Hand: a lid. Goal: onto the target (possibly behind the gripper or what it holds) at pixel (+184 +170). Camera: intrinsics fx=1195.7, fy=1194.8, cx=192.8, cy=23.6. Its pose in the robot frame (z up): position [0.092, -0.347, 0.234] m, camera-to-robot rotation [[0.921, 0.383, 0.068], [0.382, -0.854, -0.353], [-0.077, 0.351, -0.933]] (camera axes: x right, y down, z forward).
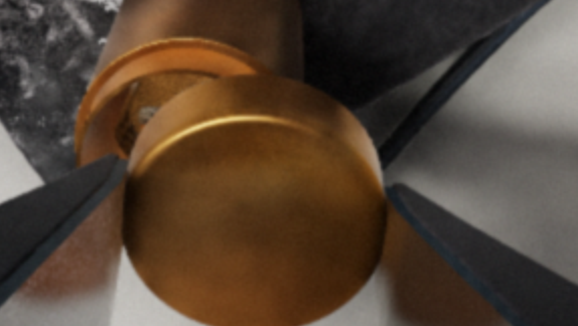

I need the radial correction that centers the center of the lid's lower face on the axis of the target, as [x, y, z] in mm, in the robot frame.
[-8.3, -5.5, 0.0]
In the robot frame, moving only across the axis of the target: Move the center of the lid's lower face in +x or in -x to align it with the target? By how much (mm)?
-x, 8.3 mm
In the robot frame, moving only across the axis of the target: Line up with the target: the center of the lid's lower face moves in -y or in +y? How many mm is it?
-y, 5.5 mm
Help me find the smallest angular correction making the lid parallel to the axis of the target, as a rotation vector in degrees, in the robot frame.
[-4, -3, 0]
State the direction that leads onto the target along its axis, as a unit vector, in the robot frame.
[0.00, 0.00, -1.00]
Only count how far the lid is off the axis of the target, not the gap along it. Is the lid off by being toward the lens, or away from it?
Toward the lens, 2.8 mm.
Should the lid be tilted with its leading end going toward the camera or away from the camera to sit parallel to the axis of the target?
Away
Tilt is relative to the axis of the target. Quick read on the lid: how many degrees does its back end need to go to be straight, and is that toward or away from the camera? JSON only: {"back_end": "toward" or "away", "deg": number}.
{"back_end": "toward", "deg": 4.4}
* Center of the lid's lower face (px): (253, 185)
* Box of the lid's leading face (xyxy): [128, 73, 381, 287]
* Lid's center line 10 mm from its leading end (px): (252, 229)
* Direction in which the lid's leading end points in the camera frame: [0.06, -0.43, 0.90]
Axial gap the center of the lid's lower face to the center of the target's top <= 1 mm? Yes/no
No
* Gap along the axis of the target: 7.1 mm
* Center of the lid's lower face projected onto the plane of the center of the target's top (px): (255, 160)
